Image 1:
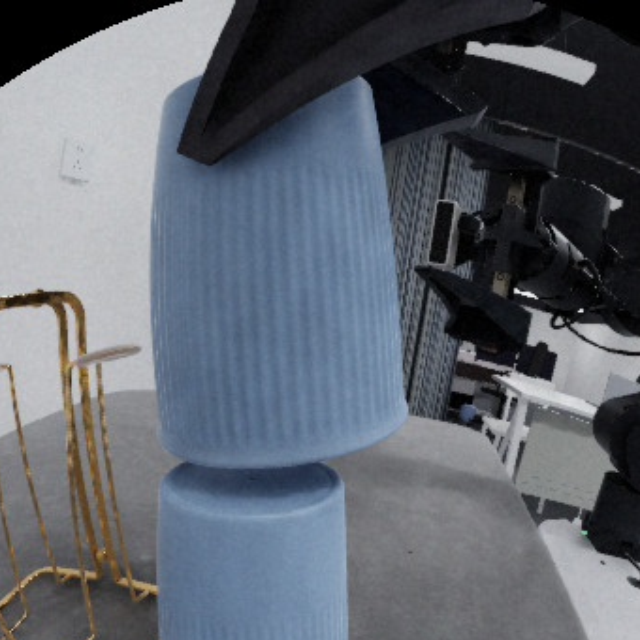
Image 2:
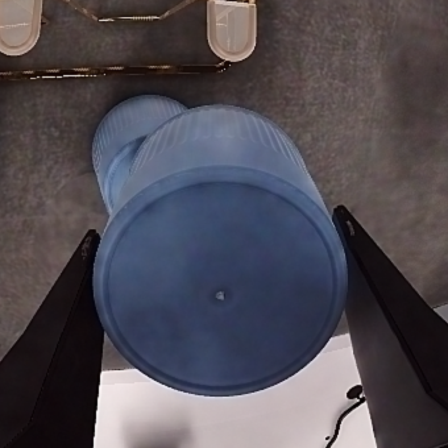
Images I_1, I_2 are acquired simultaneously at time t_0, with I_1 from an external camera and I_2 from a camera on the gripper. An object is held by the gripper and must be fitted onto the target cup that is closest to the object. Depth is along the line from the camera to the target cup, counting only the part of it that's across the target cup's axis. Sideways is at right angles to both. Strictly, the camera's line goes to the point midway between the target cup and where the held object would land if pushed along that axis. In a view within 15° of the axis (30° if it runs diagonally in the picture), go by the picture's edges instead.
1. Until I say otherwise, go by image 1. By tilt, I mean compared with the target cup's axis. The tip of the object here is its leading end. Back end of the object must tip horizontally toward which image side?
Right
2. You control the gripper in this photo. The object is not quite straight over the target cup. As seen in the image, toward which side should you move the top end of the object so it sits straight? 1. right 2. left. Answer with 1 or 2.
1
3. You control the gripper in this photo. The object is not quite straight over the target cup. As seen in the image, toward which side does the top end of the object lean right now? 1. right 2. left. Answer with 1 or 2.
2
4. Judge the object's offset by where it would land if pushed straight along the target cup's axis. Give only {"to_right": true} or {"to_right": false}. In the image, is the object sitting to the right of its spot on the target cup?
{"to_right": true}
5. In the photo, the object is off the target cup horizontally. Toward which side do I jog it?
The left side
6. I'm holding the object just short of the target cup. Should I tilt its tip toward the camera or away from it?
Toward the camera.
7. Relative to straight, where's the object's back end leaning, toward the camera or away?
It's leaning toward the camera.
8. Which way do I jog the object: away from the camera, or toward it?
toward
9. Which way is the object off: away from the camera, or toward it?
away
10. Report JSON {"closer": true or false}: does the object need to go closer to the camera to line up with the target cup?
{"closer": true}
